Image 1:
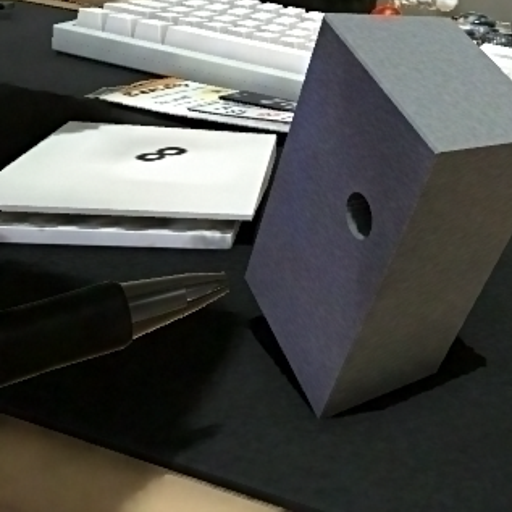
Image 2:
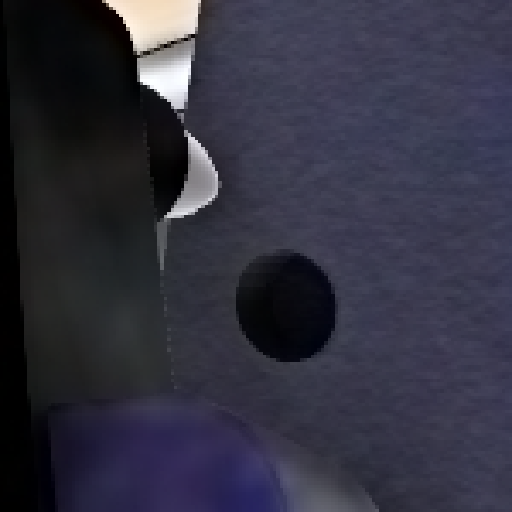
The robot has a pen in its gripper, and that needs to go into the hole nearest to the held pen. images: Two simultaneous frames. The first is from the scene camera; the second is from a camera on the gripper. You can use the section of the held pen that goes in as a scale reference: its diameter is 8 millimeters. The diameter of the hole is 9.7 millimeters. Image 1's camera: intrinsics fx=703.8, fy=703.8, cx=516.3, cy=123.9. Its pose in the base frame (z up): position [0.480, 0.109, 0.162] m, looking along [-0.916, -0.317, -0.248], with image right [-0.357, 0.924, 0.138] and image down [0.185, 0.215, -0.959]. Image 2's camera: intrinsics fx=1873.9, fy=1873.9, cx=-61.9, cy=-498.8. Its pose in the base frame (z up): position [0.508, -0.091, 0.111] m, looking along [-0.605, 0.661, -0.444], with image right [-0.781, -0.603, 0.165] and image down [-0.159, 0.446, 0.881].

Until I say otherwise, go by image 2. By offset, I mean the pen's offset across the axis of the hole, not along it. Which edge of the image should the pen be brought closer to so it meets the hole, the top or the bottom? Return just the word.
bottom

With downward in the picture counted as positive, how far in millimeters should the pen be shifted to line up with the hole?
+10.1 mm

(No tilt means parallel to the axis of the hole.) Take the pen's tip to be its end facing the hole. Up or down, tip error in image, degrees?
Down 4°

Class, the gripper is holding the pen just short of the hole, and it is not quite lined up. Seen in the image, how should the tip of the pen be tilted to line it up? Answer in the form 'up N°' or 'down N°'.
up 4°
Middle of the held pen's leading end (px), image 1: [225, 282]
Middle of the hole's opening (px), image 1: [358, 215]
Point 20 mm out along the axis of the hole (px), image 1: [263, 234]
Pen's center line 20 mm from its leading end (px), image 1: [102, 317]
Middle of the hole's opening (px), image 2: [285, 305]
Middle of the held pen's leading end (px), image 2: [198, 182]
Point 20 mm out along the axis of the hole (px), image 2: [212, 310]
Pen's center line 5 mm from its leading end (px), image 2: [178, 176]
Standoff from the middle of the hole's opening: 2.52 cm
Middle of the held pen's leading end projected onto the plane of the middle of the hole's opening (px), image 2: [289, 190]
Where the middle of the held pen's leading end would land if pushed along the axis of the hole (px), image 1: [347, 253]

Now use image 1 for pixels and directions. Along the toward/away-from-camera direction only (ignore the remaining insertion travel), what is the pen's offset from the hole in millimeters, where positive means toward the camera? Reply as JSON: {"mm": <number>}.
{"mm": -7.3}

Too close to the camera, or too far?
Too far.
